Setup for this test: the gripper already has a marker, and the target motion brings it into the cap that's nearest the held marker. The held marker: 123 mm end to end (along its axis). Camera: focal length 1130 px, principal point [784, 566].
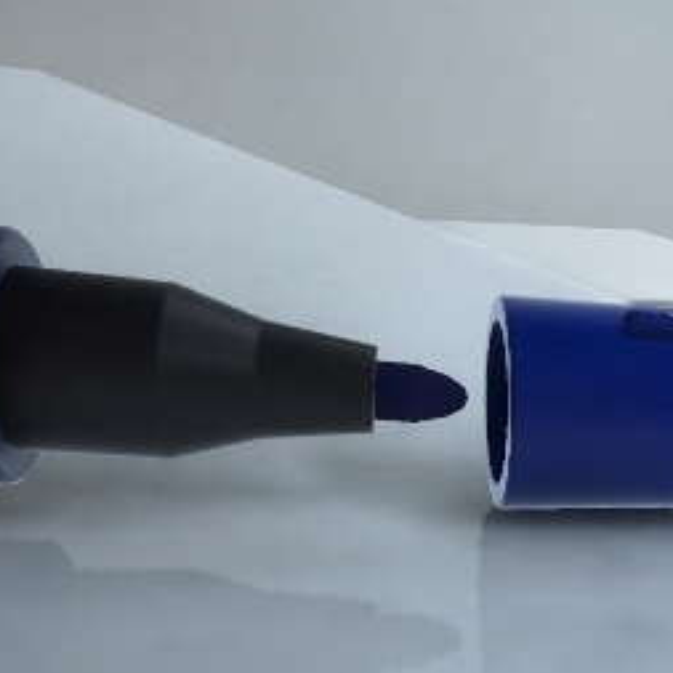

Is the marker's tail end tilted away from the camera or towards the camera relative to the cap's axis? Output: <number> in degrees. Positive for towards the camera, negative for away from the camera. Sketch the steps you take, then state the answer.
If it were straight, the marker would be seen about 84° from end-on
It's seen about 88° from end-on
Its tail end leans 88 - 84 = 4° away from the camera, so its leading end points towards the camera
So: -4
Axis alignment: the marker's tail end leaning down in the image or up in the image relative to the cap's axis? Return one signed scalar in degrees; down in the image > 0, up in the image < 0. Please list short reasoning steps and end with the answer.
Leading end at [468, 398]
30 mm back along its center line: [33, 359]
If it were straight, that would be at [25, 383]
The difference has a component of 24.2 px up in the image
At about 14.36 px/mm, that's 24.2 / 14.36 = 1.7 mm
Its tail end leans asin(1.7 / 30) = 3° that way, so its leading end points down in the image
So: -3
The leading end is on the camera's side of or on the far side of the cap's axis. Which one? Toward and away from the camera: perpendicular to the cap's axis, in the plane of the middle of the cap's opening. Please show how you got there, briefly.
Leading end at [468, 398], cap at [496, 402]
Gap along the axis ≈ 2.7 mm
Pushed straight in, it lands at [502, 399]
Its miss has a component of 6.3 px towards the camera
Scale that way ≈ 1.68 px/mm
Offset = 6.3 / 1.68 = 3.8 mm
So: Camera's side
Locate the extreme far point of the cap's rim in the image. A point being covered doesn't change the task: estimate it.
[486, 402]
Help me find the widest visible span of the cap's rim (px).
164 px
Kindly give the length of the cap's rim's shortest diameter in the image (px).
22 px
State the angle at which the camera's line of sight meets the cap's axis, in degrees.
82°
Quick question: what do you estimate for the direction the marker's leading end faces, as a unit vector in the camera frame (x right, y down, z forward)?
[0.95, 0.05, 0.31]
